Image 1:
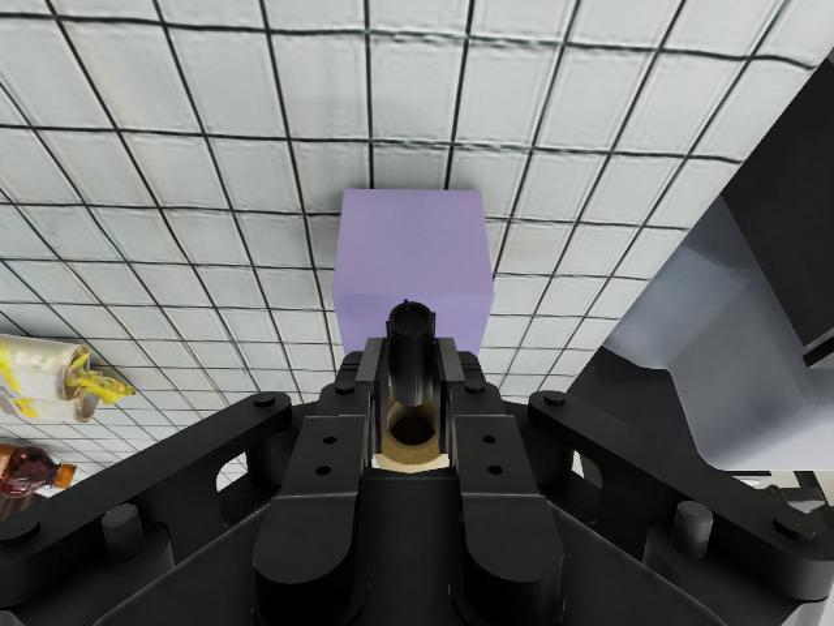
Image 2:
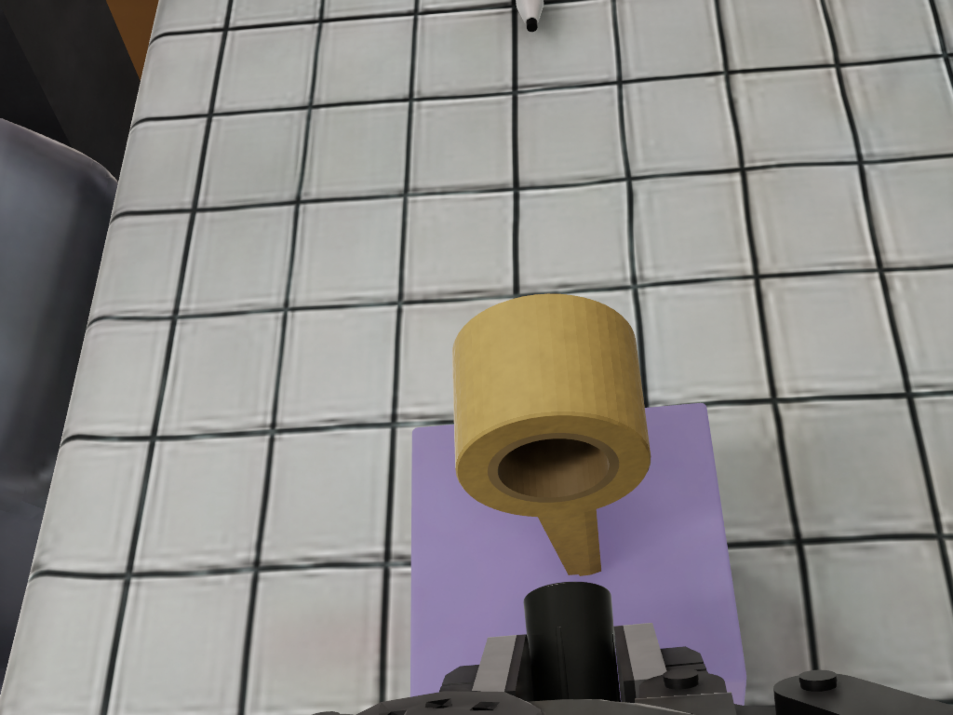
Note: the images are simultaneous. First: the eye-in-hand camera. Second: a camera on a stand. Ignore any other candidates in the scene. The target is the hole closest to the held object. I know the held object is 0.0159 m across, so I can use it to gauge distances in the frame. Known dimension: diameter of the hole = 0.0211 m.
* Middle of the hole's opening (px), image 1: (412, 420)
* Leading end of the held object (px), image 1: (411, 387)
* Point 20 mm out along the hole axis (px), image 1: (412, 400)
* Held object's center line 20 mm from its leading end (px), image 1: (411, 357)
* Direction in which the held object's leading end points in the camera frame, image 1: [-0.01, 0.63, 0.78]
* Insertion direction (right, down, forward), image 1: [-0.01, 0.56, 0.83]
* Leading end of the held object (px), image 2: (567, 597)
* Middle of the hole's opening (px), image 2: (553, 469)
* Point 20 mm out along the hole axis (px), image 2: (560, 563)
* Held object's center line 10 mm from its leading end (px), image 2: (571, 651)
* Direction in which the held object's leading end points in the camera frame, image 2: [-0.05, -0.85, 0.52]
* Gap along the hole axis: 25.5 mm
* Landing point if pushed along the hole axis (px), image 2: (557, 476)
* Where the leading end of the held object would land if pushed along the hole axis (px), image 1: (411, 413)
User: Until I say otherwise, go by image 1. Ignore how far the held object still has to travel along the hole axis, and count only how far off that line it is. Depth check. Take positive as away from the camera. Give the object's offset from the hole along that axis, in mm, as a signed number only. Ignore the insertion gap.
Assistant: +2.9
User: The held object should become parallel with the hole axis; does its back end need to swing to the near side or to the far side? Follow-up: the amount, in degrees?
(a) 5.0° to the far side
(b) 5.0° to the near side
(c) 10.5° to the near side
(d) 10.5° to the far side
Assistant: b
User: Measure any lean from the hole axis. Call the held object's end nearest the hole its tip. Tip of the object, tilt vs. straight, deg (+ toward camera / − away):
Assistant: 5.0°
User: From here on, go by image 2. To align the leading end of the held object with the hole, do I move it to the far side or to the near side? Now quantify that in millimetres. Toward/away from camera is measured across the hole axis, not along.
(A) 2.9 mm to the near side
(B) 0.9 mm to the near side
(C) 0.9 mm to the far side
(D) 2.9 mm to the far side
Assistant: A
